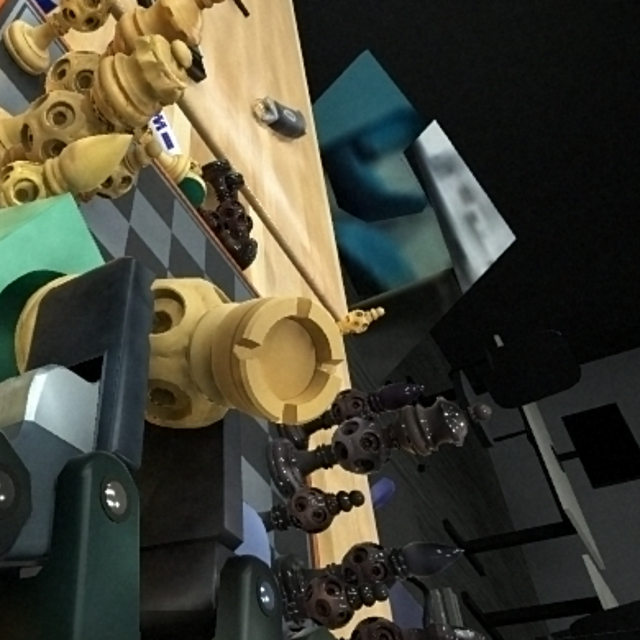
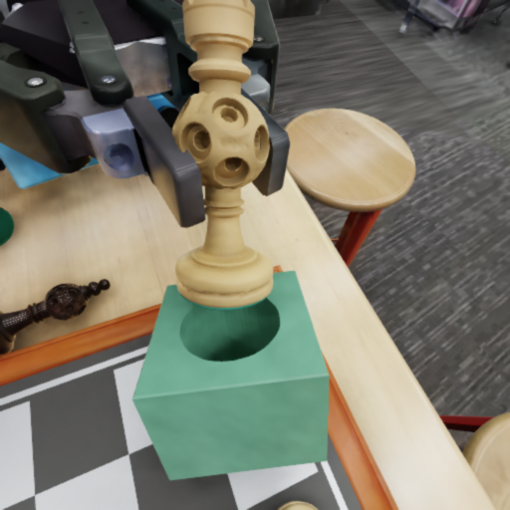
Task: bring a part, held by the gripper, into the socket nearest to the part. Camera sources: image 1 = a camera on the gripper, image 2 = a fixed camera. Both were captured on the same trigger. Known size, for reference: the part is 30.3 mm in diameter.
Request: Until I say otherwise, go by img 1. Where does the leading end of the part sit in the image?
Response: [75, 342]

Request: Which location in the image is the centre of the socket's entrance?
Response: [46, 340]

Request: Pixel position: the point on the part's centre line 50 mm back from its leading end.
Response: [195, 348]

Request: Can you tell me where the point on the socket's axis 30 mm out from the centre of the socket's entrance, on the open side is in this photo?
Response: [122, 346]

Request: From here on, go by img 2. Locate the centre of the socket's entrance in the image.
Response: [230, 321]

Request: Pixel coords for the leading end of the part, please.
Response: [226, 287]

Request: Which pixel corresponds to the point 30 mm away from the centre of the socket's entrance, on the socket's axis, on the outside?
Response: [215, 244]

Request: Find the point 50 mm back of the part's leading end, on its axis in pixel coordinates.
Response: [223, 117]

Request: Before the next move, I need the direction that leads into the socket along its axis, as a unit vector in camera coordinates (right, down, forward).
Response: [0.10, 0.86, 0.50]

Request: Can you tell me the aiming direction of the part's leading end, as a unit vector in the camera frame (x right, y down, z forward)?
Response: [-0.02, 0.93, 0.36]

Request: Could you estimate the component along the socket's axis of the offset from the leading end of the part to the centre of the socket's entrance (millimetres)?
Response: 14 mm

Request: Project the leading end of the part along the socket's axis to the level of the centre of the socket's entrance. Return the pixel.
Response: [231, 320]

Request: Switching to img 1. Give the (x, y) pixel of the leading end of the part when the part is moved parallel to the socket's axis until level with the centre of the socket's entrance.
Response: [43, 339]

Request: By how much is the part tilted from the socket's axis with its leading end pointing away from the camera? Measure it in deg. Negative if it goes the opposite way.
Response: 11

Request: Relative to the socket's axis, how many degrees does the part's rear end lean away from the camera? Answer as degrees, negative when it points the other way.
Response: -11

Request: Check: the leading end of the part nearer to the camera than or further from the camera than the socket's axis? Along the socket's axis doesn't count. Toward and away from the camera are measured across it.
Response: nearer

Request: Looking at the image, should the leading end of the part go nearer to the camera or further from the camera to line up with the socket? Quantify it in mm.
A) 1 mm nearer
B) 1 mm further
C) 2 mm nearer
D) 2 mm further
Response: B
